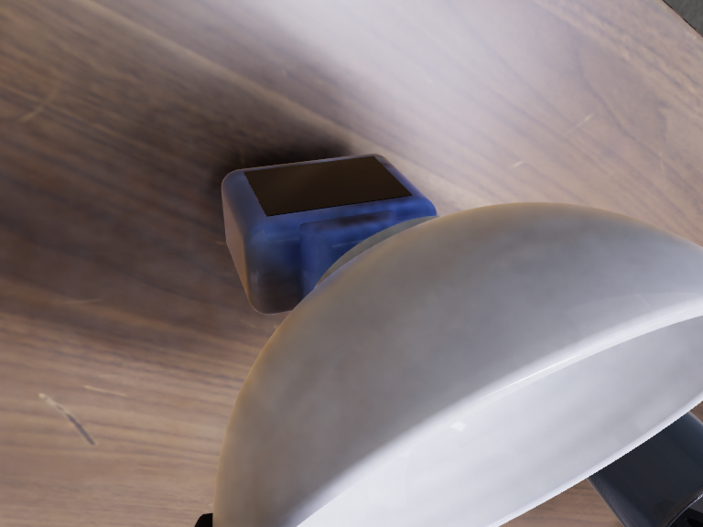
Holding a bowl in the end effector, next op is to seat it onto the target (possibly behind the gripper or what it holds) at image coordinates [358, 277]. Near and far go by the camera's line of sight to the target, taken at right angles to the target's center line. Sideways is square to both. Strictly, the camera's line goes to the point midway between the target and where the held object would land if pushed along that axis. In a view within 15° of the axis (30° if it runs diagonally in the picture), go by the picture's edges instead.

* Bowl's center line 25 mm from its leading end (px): (433, 349)
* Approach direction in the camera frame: [-0.33, -0.50, 0.80]
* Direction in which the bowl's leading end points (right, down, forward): [-0.40, -0.76, 0.52]
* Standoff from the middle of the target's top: 10 mm
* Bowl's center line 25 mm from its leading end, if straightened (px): (430, 328)
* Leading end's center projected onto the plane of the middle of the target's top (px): (381, 262)

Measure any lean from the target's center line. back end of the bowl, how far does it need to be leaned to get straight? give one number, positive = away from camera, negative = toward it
-22°

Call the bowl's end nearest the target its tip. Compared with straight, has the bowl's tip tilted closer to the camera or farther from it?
Closer to the camera.

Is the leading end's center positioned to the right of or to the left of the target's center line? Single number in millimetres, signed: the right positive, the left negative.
9

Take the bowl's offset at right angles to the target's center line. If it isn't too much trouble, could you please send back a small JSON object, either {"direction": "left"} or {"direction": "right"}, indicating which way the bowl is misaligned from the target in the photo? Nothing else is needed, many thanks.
{"direction": "right"}
